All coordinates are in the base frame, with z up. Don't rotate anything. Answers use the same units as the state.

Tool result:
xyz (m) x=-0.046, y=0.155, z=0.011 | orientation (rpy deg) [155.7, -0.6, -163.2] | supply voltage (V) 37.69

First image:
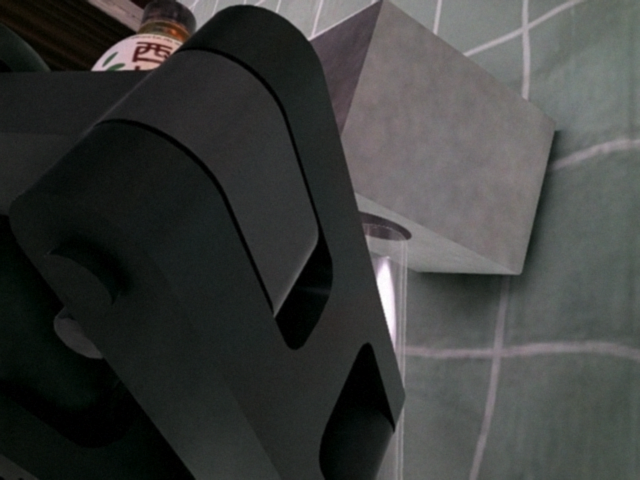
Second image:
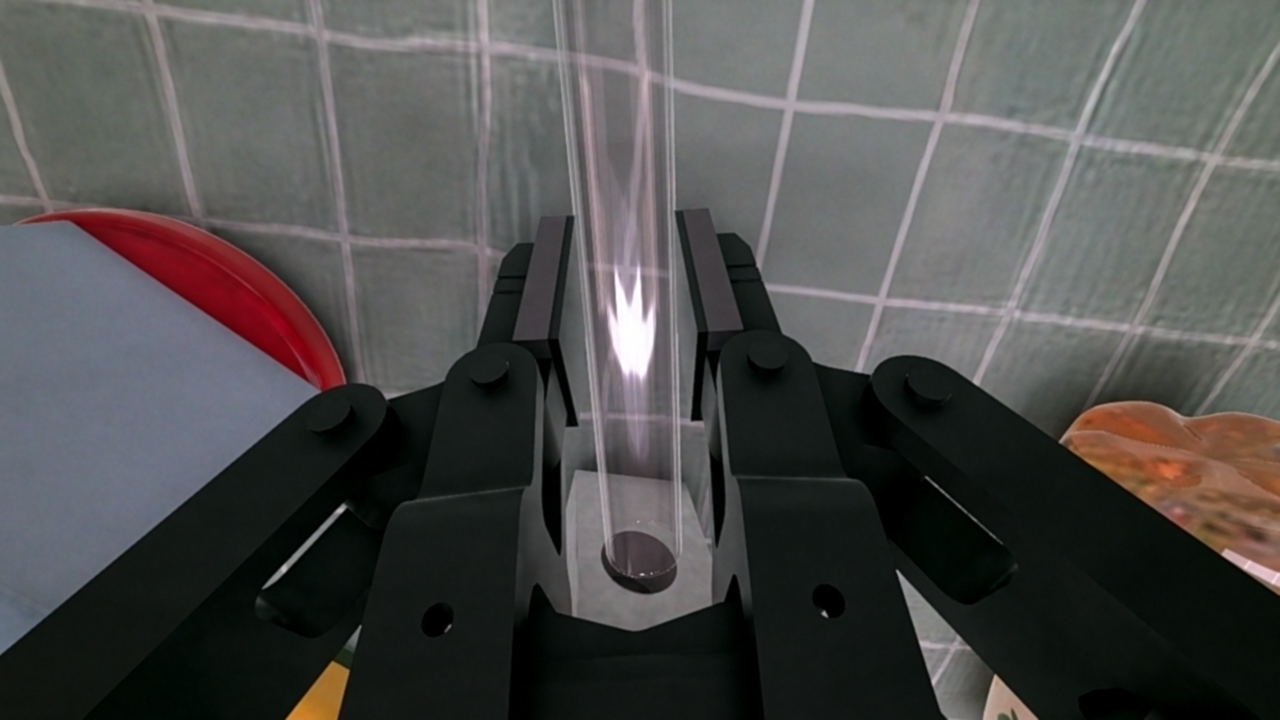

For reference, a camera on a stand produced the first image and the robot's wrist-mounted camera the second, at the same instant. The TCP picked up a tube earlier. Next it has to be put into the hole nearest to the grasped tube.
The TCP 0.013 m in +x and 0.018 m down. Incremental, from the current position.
x=0.013, y=0.000, z=-0.018
